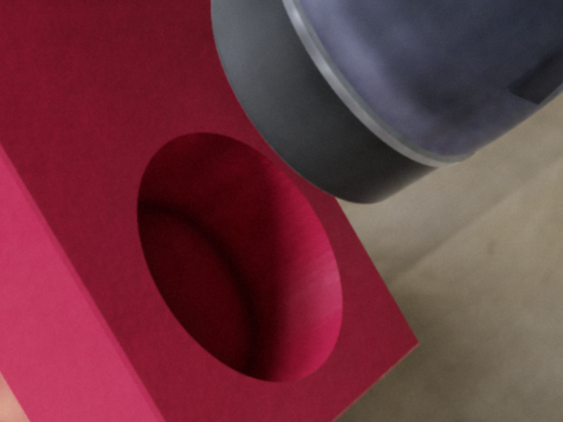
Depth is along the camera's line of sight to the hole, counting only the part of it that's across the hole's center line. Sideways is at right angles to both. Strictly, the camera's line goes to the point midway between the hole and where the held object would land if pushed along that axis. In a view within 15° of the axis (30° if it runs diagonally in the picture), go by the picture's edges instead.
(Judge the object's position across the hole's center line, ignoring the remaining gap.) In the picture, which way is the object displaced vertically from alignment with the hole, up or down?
Up
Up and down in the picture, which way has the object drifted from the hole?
Up
